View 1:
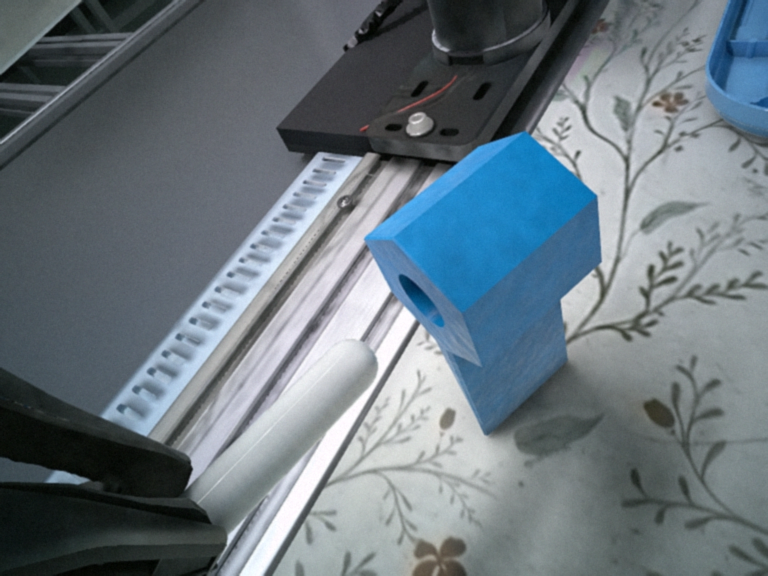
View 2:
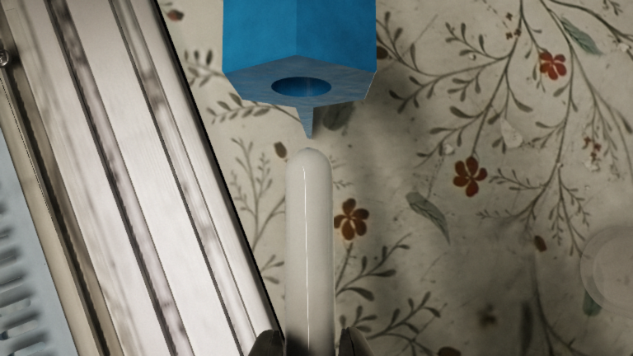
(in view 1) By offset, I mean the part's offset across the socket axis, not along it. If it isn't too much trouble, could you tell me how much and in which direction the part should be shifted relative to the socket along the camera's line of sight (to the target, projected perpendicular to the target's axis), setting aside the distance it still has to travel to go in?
3 mm away from the camera
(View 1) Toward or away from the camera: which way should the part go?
Away from the camera
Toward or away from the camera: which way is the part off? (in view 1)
Toward the camera
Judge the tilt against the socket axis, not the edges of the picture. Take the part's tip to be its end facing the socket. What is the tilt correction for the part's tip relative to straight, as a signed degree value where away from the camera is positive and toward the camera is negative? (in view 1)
+5.7°
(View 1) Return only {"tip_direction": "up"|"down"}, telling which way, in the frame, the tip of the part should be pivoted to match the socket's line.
{"tip_direction": "down"}
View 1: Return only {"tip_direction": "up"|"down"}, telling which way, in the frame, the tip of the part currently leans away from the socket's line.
{"tip_direction": "up"}
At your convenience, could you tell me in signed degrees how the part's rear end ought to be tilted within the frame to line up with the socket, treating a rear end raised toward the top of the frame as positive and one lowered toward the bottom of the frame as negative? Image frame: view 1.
+5.1°
